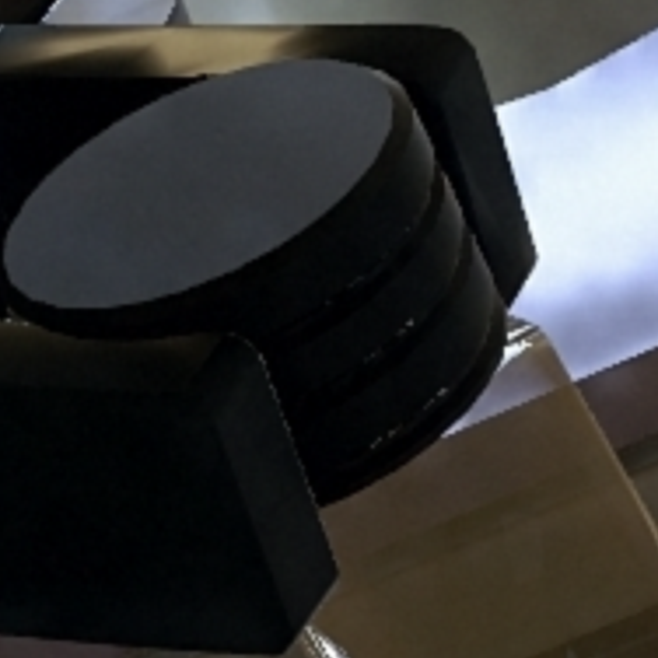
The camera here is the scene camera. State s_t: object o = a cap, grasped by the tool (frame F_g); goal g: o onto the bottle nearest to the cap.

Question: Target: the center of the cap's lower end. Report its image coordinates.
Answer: [304, 398]
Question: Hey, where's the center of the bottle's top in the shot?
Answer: [387, 431]
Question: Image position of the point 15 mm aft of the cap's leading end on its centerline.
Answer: [216, 218]
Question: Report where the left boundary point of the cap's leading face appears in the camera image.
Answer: [107, 500]
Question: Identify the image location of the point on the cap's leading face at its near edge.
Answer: [360, 494]
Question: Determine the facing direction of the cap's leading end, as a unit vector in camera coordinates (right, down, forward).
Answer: [0.36, 0.80, 0.48]
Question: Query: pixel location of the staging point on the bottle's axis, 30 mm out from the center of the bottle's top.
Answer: [173, 75]
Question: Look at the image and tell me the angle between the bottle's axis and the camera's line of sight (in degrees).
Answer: 64°
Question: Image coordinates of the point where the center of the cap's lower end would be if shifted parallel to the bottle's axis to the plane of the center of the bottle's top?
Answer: [336, 450]
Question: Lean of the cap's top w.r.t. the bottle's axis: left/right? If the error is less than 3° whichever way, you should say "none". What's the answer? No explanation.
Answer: right
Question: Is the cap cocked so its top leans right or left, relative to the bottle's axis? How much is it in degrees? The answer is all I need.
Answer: right, 4°
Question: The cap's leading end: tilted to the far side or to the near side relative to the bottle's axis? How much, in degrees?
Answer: far side, 3°
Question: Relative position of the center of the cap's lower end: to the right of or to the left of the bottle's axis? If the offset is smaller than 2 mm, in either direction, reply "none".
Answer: left
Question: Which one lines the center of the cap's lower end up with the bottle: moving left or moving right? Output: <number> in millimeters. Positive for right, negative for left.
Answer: 4
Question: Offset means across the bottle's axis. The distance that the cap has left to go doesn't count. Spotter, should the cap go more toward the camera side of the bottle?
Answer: Yes
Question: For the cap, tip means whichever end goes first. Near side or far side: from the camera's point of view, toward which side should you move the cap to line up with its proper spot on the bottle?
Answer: Near side
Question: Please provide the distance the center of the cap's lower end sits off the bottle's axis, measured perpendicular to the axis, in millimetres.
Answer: 4 mm
